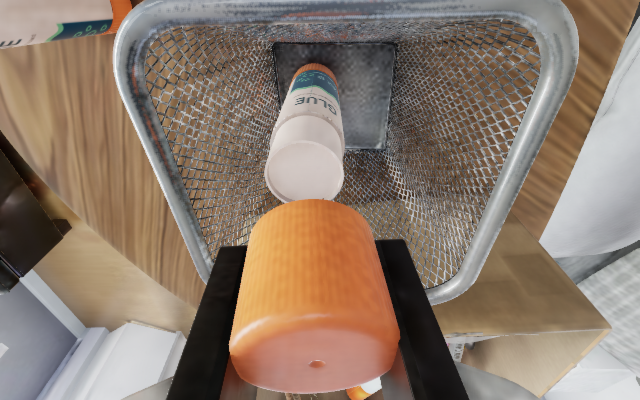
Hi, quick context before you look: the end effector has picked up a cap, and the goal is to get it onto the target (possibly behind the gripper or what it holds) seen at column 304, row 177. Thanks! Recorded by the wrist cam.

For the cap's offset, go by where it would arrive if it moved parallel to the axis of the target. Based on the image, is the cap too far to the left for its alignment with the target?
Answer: No
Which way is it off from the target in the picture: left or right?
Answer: Right
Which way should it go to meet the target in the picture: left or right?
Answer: Left
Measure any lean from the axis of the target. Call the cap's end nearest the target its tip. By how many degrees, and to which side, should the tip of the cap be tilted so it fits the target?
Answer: 4.1° to the right
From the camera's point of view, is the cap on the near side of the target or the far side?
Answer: The far side.
